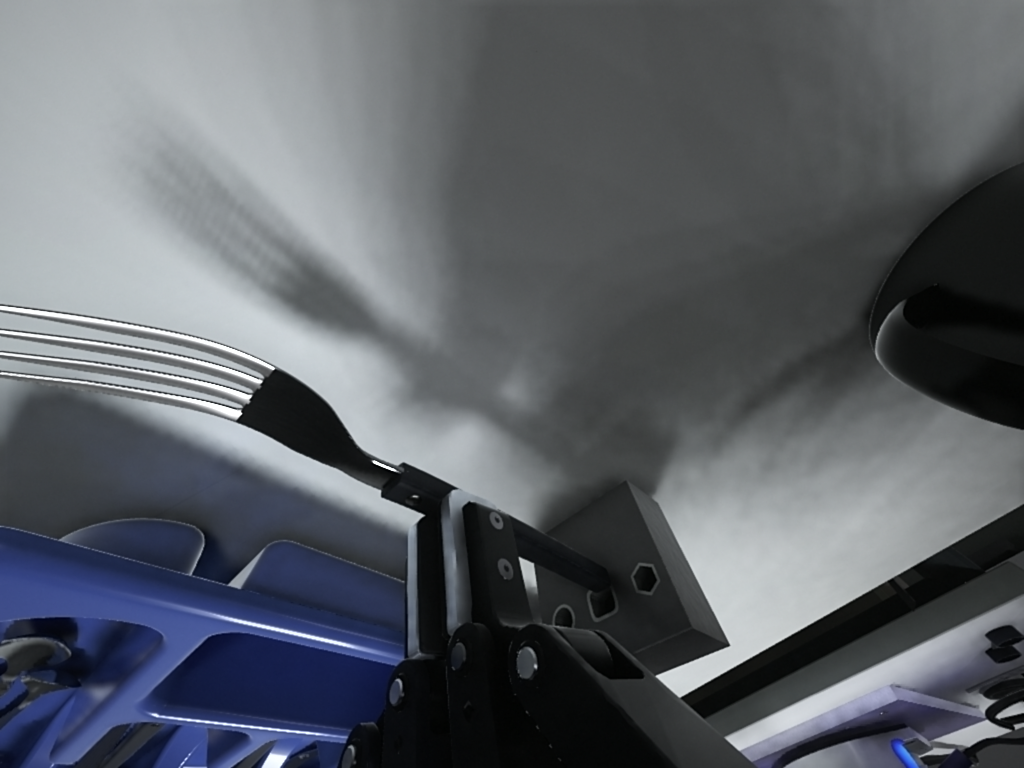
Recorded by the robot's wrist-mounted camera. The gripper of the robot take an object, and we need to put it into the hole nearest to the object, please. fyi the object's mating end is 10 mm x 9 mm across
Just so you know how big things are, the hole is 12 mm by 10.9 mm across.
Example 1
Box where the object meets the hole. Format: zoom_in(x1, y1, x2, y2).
zoom_in(540, 520, 650, 630)
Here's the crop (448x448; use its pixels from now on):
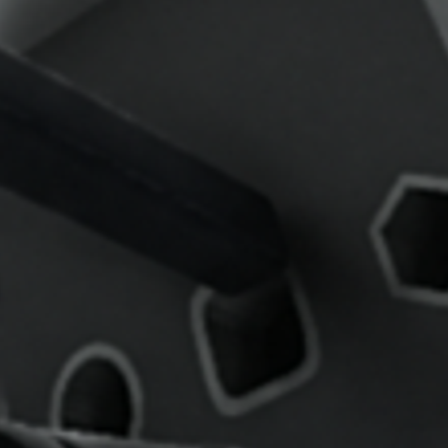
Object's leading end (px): (250, 247)
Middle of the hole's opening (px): (252, 329)
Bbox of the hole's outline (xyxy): [196, 253, 313, 407]
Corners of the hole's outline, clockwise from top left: (196, 299), (280, 253), (313, 362), (223, 407)
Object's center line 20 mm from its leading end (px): (137, 193)
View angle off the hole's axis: 37°
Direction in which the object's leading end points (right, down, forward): [0.71, 0.54, 0.46]
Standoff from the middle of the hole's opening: 1.1 mm
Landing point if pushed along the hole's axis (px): (256, 250)
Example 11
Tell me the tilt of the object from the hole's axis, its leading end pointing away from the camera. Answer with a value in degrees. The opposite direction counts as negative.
+1
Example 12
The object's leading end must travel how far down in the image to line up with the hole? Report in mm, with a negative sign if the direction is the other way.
+7.4
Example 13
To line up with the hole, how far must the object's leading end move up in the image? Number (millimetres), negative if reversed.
-7.4
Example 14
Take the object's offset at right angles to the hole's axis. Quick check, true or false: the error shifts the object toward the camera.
False
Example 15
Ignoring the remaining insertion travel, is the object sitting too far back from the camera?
Yes.
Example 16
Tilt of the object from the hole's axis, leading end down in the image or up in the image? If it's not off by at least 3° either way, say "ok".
ok
